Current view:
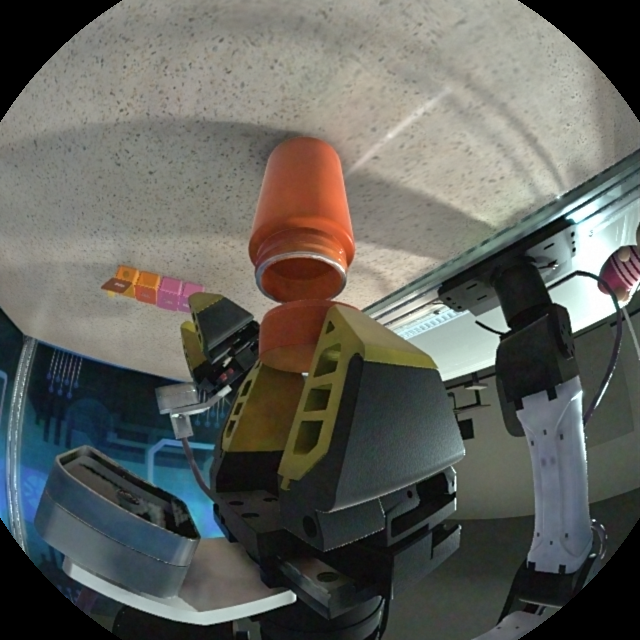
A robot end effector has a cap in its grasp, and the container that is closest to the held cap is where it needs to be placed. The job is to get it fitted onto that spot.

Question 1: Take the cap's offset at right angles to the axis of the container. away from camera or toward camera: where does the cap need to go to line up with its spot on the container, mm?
toward camera, 15.2 mm

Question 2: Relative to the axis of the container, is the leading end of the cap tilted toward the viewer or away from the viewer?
Toward

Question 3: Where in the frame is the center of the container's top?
[301, 284]

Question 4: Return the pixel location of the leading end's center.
[314, 324]

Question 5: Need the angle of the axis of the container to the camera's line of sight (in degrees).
55°

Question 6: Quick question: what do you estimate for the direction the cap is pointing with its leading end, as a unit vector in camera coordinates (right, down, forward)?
[-0.01, -0.91, 0.41]

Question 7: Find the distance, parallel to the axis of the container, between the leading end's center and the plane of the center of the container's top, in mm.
12.7 mm

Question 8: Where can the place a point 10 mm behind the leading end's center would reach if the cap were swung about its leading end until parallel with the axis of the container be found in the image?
[315, 344]

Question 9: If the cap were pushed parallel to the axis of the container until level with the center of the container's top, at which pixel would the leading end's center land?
[314, 301]
